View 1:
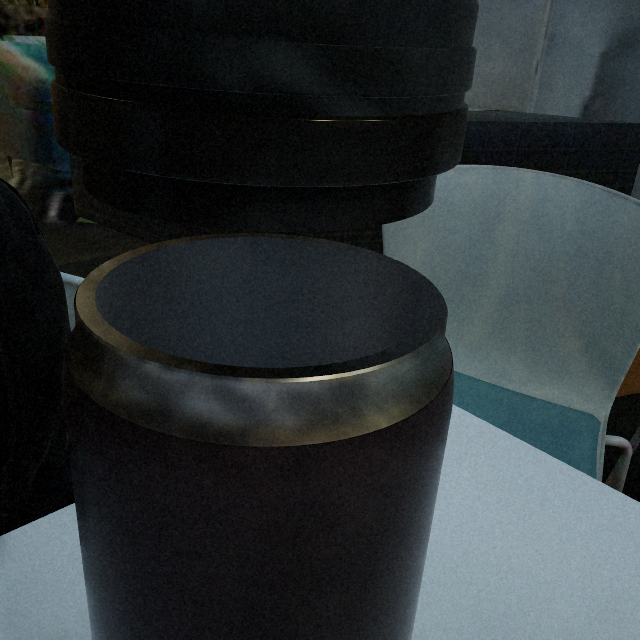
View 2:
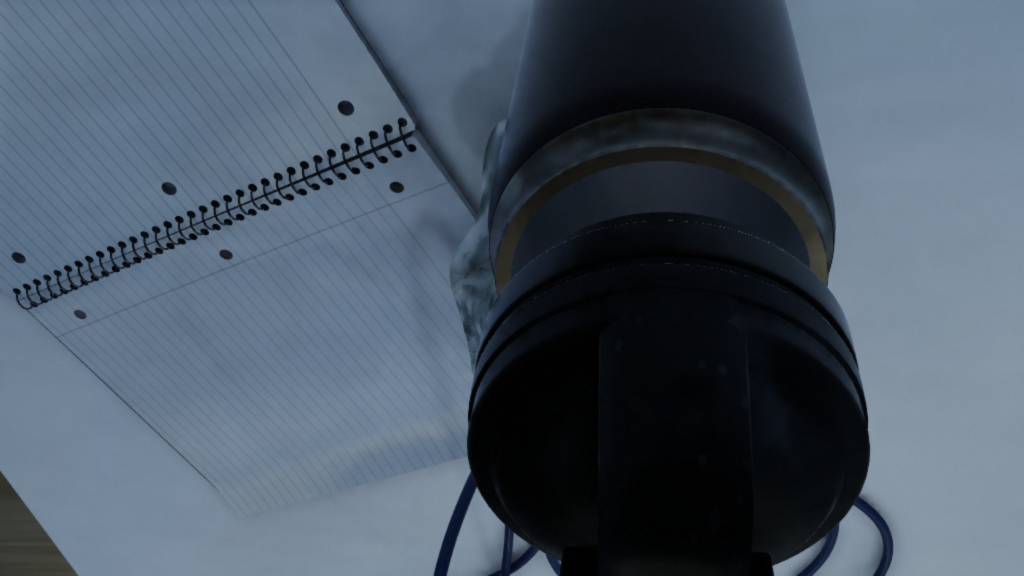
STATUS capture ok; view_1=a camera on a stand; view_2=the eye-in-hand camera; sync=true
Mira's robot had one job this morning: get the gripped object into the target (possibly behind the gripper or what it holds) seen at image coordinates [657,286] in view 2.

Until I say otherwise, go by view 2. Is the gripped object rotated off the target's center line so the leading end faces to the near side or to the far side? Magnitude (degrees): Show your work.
If it were straight, the gripped object would be seen about 43° from end-on
It's seen about 43° from end-on
Its rear end leans 43 - 43 = 0°
=> 0 degrees

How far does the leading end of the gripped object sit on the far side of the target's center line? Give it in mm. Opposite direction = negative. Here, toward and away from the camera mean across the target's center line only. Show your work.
View 2: leading end at (661, 342), target at (657, 286)
View 1: leading end at (263, 180), target at (266, 287)
Let g be the gap along the axis, d the offset away from view 2's camera, and s the offset to the right in view 2
s ≈ 0.6 mm
In view 2 it looks 12.2 mm out along the axis: 0.64 g + 0.77 d = 12.2
In view 1 it looks 21.9 mm out along the axis: 0.92 g - 0.31 d + 0.22 s = 21.9
Solving: g = 22.7 mm, d = -3.0 mm
=> -3.0

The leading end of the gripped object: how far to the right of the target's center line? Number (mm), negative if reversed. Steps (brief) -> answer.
Leading end at (661, 342), target at (657, 286)
Gap along the axis ≈ 22.5 mm
Pushed straight in, it lands at (660, 276)
Its miss has a component of 2.7 px right
Scale that way ≈ 4.29 px/mm
Offset = 2.7 / 4.29 = 0.6 mm
=> 0.6
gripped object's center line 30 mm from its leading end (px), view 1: (267, 19)
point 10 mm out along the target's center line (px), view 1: (267, 243)
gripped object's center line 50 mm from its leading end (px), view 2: (663, 532)
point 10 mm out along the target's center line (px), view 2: (658, 314)
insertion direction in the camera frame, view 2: [0.11, -0.64, 0.76]
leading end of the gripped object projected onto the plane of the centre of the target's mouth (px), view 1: (260, 283)
